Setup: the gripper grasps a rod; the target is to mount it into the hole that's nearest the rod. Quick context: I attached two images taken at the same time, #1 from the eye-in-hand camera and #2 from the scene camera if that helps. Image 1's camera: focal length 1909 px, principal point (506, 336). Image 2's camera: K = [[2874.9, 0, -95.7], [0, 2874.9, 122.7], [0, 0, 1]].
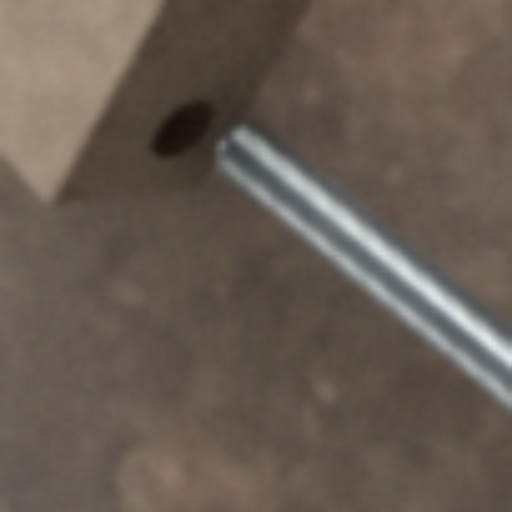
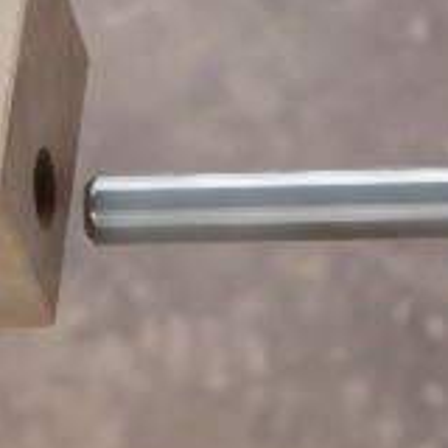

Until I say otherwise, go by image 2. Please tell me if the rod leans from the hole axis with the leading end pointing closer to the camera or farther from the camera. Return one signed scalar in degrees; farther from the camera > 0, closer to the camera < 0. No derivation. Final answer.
-8
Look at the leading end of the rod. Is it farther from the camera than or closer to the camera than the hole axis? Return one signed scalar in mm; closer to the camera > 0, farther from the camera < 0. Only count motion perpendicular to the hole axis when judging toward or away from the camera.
-4.7
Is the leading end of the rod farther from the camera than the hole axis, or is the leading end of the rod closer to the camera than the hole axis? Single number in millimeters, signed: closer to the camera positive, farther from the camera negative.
-4.7
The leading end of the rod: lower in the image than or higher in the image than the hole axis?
Lower
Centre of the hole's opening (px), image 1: (183, 129)
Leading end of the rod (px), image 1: (232, 138)
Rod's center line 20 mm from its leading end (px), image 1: (358, 242)
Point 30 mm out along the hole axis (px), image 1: (347, 308)
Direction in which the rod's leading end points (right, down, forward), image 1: [-0.75, -0.61, 0.24]
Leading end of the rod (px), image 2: (85, 210)
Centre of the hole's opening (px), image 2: (45, 189)
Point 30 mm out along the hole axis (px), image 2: (339, 179)
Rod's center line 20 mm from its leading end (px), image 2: (281, 205)
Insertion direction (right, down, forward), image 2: [-0.96, 0.04, 0.29]
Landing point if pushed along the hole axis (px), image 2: (56, 211)
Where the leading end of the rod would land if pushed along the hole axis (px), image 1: (216, 121)
